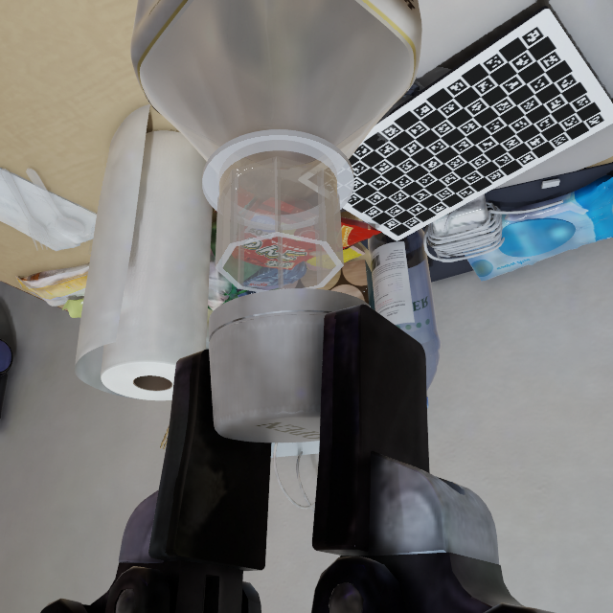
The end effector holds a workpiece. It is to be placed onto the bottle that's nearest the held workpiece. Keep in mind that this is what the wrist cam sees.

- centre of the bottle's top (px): (279, 266)
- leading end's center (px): (291, 319)
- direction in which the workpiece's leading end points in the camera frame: [-0.05, -0.94, 0.34]
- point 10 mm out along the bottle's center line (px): (280, 311)
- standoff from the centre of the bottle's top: 13 mm
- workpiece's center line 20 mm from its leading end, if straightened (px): (293, 422)
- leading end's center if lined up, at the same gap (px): (280, 324)
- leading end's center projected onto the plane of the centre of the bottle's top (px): (290, 260)
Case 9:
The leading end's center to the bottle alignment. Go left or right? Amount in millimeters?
left, 2 mm
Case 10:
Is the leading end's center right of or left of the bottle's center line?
right
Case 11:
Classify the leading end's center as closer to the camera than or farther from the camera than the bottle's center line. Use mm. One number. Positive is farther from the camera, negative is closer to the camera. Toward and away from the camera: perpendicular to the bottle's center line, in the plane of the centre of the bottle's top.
-2
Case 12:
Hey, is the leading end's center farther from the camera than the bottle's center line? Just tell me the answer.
no
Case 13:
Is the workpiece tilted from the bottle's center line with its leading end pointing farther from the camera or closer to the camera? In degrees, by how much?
closer, 6°
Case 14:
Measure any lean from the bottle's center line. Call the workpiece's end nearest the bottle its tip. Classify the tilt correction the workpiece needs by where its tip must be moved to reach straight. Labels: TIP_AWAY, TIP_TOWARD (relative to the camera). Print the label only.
TIP_AWAY
